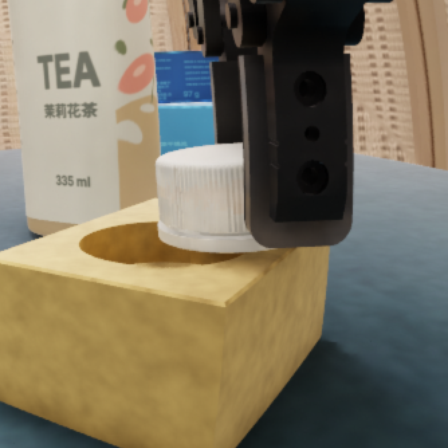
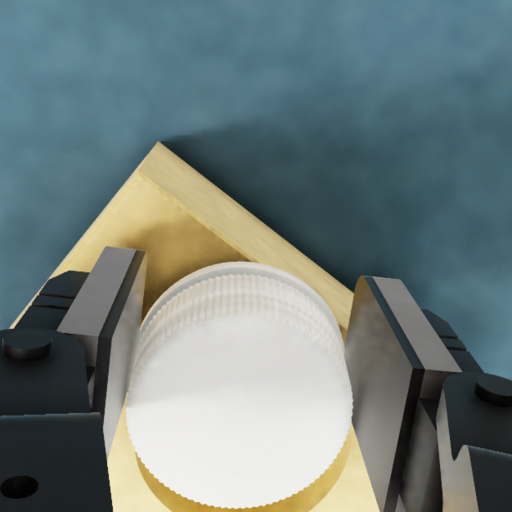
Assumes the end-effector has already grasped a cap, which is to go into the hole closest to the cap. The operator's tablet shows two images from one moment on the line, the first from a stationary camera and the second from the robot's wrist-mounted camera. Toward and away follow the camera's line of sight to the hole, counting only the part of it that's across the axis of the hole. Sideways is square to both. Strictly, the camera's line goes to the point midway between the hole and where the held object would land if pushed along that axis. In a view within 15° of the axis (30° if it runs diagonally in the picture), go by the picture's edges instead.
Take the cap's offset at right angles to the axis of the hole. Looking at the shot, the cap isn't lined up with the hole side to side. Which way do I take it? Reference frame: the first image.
Left
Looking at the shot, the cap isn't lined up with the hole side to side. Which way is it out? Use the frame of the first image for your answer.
Right
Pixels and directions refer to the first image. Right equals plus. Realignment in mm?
-16.8 mm
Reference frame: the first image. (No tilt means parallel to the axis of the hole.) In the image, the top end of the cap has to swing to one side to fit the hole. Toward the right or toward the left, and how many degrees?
Toward the right, 4°
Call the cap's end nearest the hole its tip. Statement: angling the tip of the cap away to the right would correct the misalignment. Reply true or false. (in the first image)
false
